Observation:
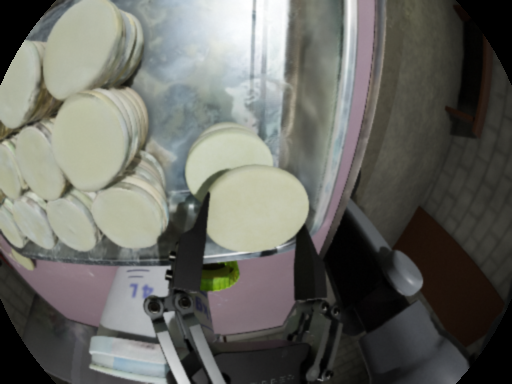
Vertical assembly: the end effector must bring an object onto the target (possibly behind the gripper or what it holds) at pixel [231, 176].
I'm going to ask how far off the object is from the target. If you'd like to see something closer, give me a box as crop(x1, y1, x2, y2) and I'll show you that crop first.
crop(120, 60, 350, 290)
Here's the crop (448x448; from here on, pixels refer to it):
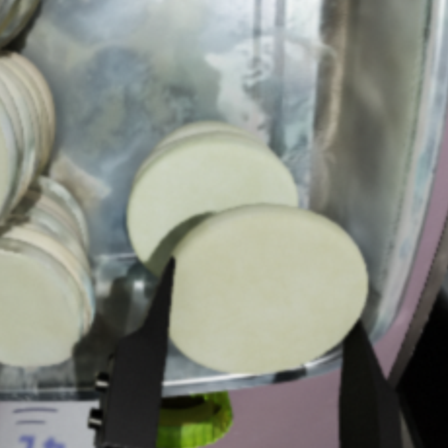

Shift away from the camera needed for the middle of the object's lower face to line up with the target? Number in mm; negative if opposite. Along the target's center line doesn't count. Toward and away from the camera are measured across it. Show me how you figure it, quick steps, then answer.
Leading end at (264, 293), target at (216, 226)
Gap along the axis ≈ 35.2 mm
Pushed straight on, it lands at (248, 244)
Its miss has a component of 26.3 px away from the camera
Scale that way ≈ 2.0 px/mm
Offset = 26.3 / 2.0 = 13.2 mm
Final answer: -13.2

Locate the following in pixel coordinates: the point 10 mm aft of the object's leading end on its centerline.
(270, 310)

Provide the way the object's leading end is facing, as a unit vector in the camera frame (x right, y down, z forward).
[-0.20, -0.54, 0.82]

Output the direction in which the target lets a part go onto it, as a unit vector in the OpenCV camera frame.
[-0.21, -0.53, 0.82]

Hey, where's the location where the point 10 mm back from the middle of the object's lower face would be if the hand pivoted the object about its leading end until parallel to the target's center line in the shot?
(270, 310)

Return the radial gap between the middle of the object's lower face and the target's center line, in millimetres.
17.3 mm
